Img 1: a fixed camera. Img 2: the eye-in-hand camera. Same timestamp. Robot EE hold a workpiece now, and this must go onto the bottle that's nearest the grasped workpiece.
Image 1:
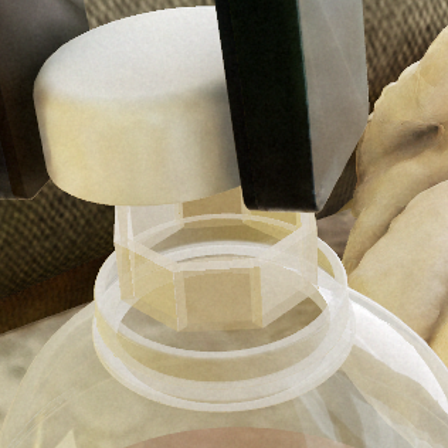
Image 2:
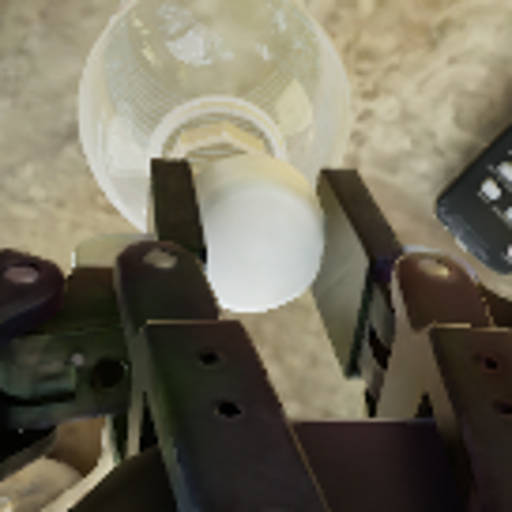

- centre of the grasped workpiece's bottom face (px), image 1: [171, 144]
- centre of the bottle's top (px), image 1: [211, 212]
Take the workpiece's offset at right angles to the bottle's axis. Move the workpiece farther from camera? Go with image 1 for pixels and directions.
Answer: No
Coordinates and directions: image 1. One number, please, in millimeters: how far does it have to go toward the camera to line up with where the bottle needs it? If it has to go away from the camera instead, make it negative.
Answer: +5.8 mm
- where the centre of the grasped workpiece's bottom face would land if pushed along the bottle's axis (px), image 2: [246, 212]
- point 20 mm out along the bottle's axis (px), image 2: [220, 230]
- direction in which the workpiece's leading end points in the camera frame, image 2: [0.02, -0.39, 0.92]
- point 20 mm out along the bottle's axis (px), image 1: [199, 41]
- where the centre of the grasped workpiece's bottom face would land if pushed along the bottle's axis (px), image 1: [174, 185]
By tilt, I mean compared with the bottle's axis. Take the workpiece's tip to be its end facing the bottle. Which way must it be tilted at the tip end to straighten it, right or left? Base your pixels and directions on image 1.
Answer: left
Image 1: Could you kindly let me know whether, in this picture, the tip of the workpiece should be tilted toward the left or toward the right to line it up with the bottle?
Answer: The tip should be tilted toward the left.
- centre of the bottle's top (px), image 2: [219, 189]
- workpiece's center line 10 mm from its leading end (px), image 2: [255, 247]
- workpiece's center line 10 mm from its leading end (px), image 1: [156, 59]
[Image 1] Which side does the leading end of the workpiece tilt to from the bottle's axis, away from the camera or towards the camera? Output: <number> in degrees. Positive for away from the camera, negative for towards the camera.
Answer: -4.7
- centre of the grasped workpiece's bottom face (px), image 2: [247, 222]
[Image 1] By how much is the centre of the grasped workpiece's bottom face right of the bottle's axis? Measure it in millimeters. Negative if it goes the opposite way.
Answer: -3.6
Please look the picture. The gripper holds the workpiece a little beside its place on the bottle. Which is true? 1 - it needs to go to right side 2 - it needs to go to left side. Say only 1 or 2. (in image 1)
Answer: 1
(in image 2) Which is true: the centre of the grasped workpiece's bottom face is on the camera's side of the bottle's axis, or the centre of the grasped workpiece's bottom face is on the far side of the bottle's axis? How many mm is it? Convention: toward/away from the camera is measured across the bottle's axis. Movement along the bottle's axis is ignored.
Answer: far side, 4.9 mm
